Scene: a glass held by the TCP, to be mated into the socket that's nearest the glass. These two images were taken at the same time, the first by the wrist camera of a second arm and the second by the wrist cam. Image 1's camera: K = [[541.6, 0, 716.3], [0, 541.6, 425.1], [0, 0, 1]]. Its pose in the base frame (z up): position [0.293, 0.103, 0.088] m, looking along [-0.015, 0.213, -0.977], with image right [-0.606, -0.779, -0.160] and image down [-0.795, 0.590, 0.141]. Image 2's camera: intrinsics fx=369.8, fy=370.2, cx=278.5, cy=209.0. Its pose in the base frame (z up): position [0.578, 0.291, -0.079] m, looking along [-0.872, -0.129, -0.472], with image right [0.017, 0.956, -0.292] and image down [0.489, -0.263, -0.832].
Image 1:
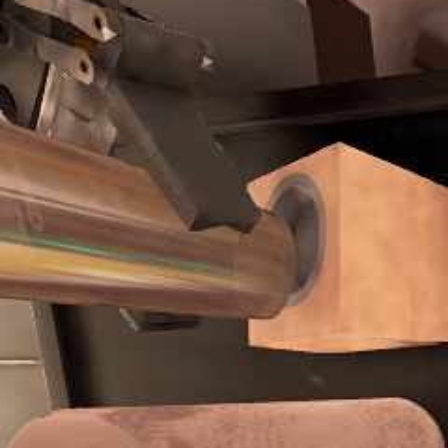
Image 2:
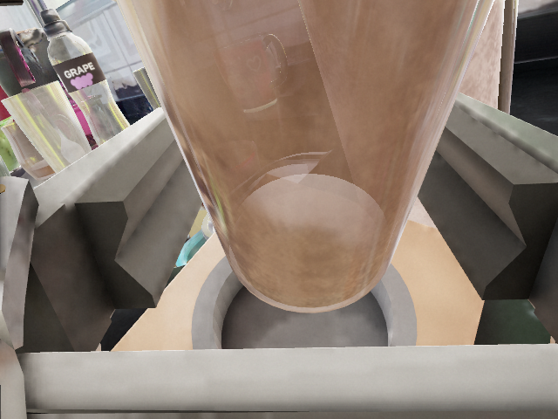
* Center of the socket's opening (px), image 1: [290, 240]
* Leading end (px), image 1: [272, 267]
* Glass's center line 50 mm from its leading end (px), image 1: [124, 236]
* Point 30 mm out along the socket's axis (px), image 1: [214, 221]
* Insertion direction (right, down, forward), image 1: [0.47, -0.01, 0.88]
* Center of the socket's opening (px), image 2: [300, 309]
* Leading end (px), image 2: [308, 241]
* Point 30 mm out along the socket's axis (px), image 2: [295, 249]
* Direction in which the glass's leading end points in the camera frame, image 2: [0.07, 0.67, 0.74]
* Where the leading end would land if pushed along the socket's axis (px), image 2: [309, 260]
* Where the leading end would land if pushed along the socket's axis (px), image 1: [297, 273]
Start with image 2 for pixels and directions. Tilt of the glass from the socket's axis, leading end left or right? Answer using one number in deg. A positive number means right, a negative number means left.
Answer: -1.2
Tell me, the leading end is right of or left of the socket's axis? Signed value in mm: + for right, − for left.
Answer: 3.8
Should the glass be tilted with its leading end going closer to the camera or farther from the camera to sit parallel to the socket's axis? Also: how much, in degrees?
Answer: Closer, 1.3 degrees
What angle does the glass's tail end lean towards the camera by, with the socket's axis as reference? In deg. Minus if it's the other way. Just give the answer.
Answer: 1.3
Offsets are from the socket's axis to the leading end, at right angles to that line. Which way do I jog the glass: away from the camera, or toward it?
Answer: toward
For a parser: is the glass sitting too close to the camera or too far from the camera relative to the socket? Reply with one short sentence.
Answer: It is too far from the camera.
